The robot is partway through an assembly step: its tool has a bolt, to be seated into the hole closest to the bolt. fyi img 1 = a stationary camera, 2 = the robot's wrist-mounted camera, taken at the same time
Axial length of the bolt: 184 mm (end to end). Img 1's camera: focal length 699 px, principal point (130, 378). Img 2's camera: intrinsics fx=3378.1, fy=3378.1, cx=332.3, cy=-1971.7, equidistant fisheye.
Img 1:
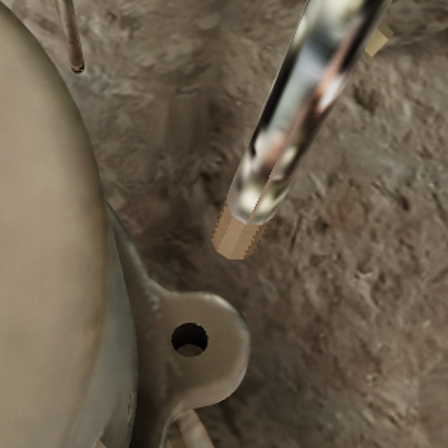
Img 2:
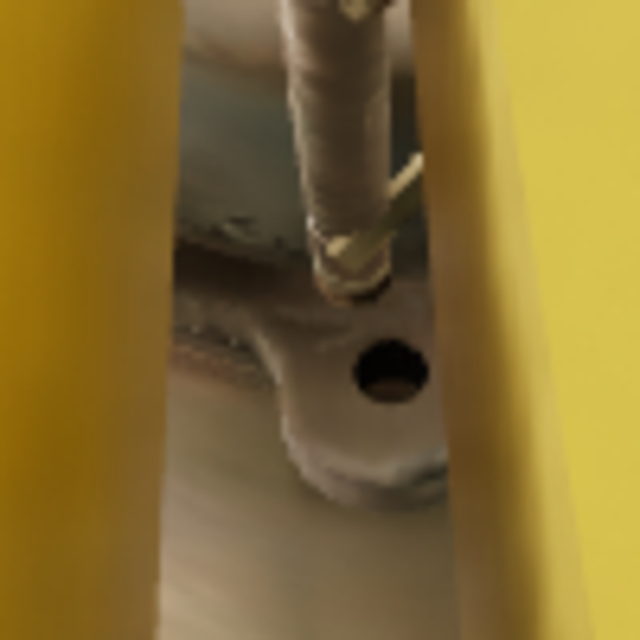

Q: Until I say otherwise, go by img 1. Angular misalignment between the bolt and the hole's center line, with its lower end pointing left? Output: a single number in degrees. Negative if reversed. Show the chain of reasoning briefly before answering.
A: Lower end at (233, 241)
30 mm back along its center line: (334, 28)
If it were straight, that would be at (259, 39)
The difference has a component of 75.1 px right
At about 13.98 px/mm, that's 75.1 / 13.98 = 5.4 mm
Its tail end leans asin(5.4 / 30) = 10° that way, so its lower end points left
Final answer: 10
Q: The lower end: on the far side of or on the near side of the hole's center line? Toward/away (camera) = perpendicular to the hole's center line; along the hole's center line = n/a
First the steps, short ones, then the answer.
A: Img 1: lower end at (233, 241), hole at (189, 339)
Img 2: lower end at (353, 276), hole at (391, 372)
Let g be the gap along the axis, d the offset away from img 1's camera, and s the offset to the right in img 1
s ≈ 4.8 mm
In img 1 it looks 11.1 mm out along the axis: 0.35 g + 0.93 d - 0.06 s = 11.1
In img 2 it looks 7.4 mm out along the axis: 0.33 g - 0.25 d - 0.91 s = 7.4
Solving: g = 35.0 mm, d = -0.9 mm
Final answer: Near side
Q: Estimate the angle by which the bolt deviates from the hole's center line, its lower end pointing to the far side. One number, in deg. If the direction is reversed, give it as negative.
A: -3
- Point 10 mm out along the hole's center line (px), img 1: (190, 316)
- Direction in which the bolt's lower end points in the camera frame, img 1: [-0.11, 0.33, 0.94]
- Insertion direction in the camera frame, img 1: [0.07, 0.30, 0.95]
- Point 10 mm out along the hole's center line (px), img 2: (388, 332)
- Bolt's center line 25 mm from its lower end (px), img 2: (348, 211)
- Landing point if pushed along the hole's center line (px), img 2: (365, 421)
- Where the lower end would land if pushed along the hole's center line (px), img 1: (219, 347)
